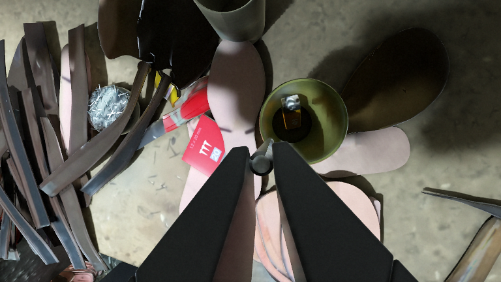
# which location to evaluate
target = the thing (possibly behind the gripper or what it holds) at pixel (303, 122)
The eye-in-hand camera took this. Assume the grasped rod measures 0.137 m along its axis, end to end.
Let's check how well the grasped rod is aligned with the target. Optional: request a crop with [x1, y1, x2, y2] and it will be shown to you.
[180, 0, 420, 240]
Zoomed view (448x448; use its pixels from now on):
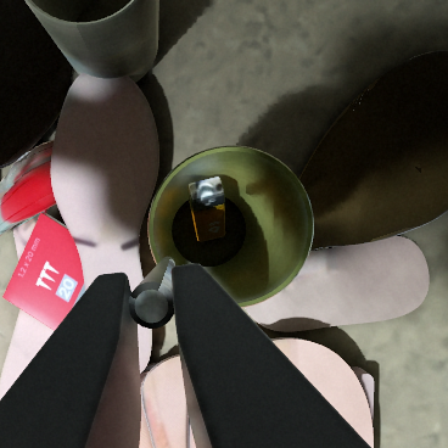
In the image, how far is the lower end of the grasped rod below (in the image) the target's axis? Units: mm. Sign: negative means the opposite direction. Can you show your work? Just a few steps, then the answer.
Leading end at (168, 263), target at (229, 228)
Gap along the axis ≈ 11.9 mm
Pushed straight in, it lands at (168, 261)
Its miss has a component of 33.7 px down in the image
Scale that way ≈ 2.2 px/mm
Offset = 33.7 / 2.2 = 15.3 mm
=> 15.3
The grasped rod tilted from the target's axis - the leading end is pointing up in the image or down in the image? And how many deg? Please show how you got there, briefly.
Leading end at (168, 263)
50 mm back along its center line: (165, 269)
If it were straight, that would be at (166, 273)
The difference has a component of 3.8 px up in the image
At about 3.1 px/mm, that's 3.8 / 3.1 = 1.2 mm
Its tail end leans asin(1.2 / 50) = 1° that way, so its leading end points down in the image
=> down, 1°
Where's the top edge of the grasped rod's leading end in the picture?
(168, 256)
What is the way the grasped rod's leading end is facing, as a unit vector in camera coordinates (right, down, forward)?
[0.10, -0.04, 0.99]
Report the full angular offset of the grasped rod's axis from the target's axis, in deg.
1°
